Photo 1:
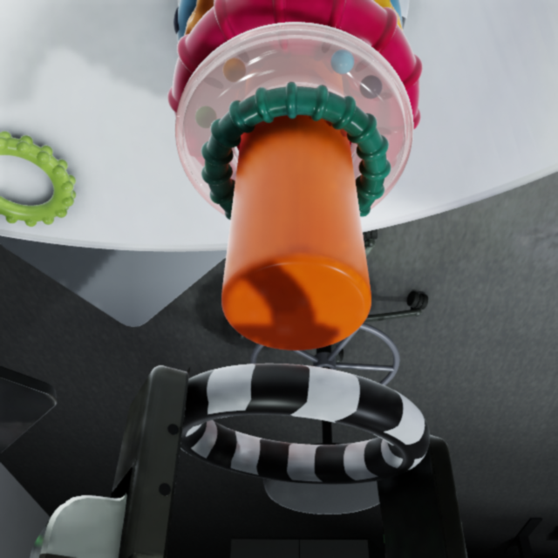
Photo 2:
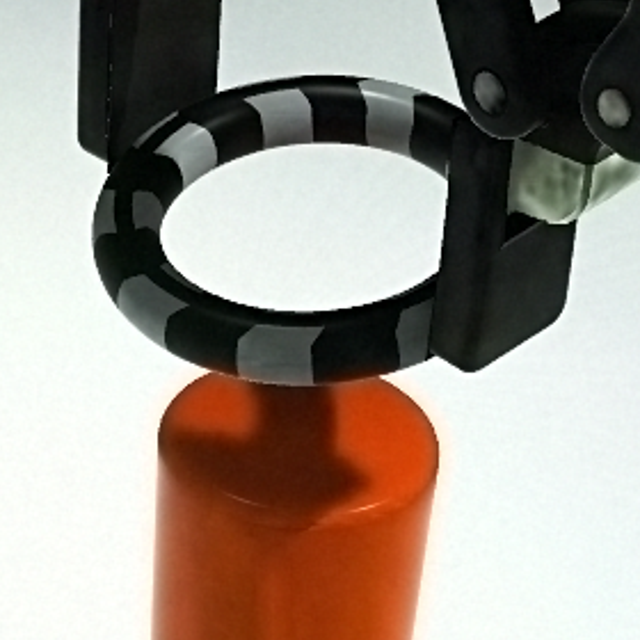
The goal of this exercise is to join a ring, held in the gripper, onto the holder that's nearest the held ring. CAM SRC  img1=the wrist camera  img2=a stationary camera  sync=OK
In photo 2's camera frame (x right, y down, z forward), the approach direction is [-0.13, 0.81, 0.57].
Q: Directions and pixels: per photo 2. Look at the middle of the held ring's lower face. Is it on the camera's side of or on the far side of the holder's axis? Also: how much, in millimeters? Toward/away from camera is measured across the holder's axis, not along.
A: 0.7 mm to the far side
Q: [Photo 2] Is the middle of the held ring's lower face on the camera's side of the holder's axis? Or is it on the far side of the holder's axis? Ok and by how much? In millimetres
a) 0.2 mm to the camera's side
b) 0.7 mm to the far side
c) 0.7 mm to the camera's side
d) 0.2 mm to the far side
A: b
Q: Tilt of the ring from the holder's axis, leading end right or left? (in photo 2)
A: Right
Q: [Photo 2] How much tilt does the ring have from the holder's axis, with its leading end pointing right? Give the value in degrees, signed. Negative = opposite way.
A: 7
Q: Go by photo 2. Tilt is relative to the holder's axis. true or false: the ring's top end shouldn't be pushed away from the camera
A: false
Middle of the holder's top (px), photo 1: (296, 312)
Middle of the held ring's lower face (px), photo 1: (295, 409)
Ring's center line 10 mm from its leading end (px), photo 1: (292, 452)
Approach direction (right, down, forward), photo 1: [0.01, -0.75, 0.66]
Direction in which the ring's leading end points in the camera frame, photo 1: [0.09, -0.85, 0.52]
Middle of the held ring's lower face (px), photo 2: (315, 251)
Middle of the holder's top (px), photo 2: (300, 426)
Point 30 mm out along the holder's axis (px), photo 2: (317, 250)
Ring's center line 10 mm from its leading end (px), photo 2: (312, 195)
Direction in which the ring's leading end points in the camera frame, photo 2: [-0.01, 0.73, 0.69]
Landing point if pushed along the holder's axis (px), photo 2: (299, 423)
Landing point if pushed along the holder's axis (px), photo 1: (294, 311)
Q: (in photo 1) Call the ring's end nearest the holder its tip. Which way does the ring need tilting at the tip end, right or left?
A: Left
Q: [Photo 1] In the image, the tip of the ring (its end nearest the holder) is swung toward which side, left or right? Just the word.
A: right
